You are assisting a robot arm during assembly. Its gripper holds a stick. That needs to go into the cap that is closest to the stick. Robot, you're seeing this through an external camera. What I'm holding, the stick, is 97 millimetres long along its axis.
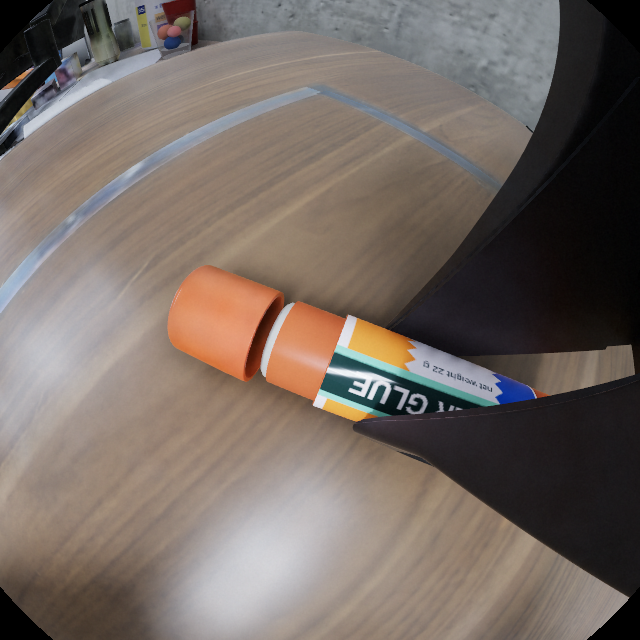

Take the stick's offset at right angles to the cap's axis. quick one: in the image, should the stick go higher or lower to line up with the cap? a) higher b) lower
b
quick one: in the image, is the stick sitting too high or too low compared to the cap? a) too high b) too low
a
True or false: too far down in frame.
False
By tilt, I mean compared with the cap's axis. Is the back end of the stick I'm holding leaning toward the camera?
Yes.
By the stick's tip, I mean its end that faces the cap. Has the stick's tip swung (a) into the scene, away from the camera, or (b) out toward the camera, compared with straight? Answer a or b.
a
